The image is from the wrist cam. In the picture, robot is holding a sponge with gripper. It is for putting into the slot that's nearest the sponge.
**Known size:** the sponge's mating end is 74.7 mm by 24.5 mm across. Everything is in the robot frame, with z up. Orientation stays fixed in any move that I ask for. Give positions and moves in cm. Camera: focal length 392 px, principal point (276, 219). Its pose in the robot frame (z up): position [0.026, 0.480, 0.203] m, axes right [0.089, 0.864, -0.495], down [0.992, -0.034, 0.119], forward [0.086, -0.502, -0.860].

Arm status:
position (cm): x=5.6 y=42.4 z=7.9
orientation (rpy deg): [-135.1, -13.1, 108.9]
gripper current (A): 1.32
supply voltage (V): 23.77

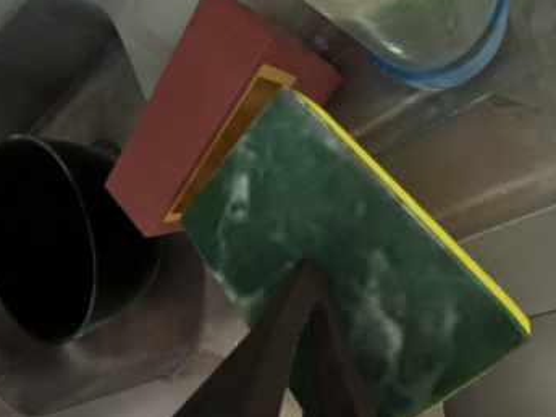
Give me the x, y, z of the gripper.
x=5.6 y=42.4 z=7.9
